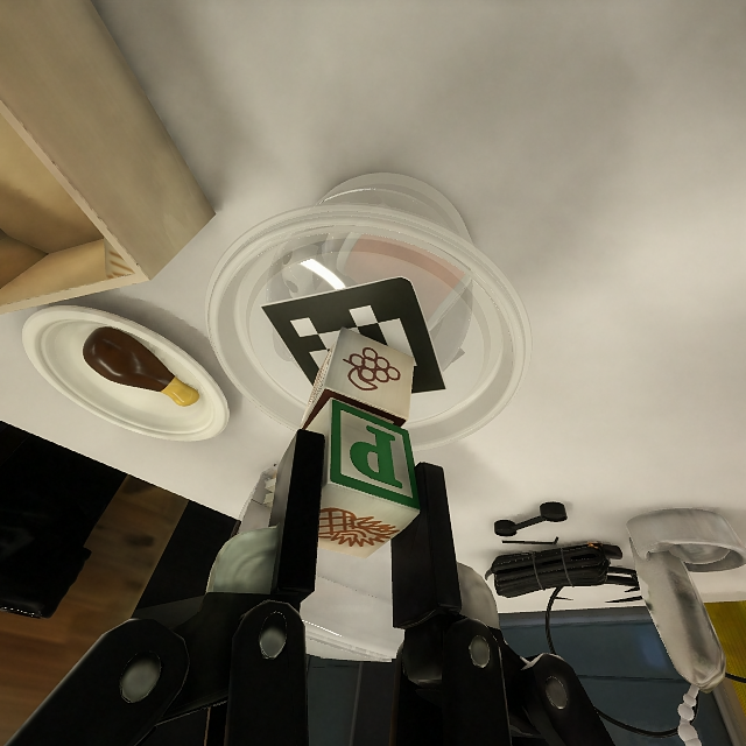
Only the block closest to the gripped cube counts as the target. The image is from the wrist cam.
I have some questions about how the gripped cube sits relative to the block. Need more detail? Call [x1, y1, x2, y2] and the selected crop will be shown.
[250, 310, 490, 550]
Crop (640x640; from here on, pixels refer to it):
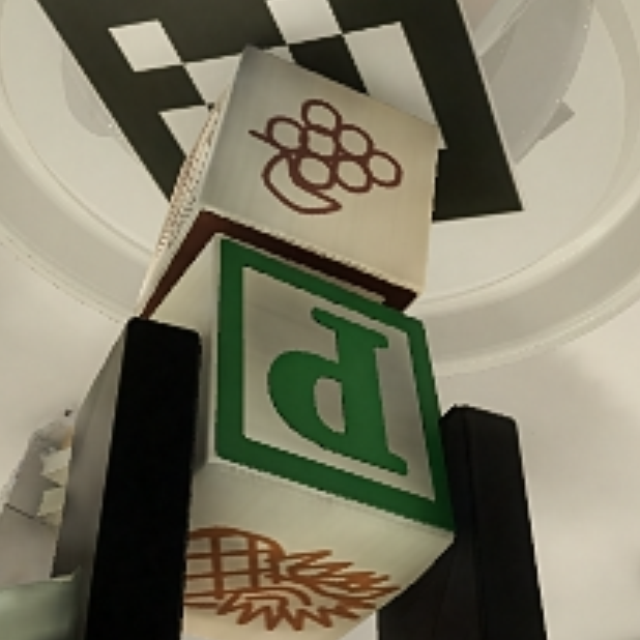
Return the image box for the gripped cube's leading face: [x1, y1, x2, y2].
[98, 229, 427, 447]
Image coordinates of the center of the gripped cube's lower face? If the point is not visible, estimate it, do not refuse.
(261, 350)
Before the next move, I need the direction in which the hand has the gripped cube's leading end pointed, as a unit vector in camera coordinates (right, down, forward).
[-0.07, -0.63, 0.77]
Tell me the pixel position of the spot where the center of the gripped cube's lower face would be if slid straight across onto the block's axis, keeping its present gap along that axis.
(260, 348)
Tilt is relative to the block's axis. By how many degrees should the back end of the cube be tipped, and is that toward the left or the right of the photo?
10°, toward the left.
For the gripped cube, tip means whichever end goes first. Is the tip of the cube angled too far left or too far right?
Too far left
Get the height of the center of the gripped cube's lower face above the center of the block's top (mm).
5.6
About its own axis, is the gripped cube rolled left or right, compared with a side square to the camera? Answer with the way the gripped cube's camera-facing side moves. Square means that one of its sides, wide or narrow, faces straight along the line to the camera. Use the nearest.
Right
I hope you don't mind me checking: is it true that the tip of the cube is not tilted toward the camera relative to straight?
Yes
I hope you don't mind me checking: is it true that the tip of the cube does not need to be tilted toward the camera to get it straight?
No
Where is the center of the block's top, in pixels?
(268, 311)
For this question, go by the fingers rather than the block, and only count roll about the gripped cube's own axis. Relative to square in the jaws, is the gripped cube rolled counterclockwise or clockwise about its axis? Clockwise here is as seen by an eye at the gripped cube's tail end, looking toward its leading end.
Clockwise
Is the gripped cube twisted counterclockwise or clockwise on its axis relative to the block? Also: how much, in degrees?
9° clockwise
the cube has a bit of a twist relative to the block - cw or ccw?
cw
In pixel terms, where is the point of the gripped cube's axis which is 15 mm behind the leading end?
(263, 453)
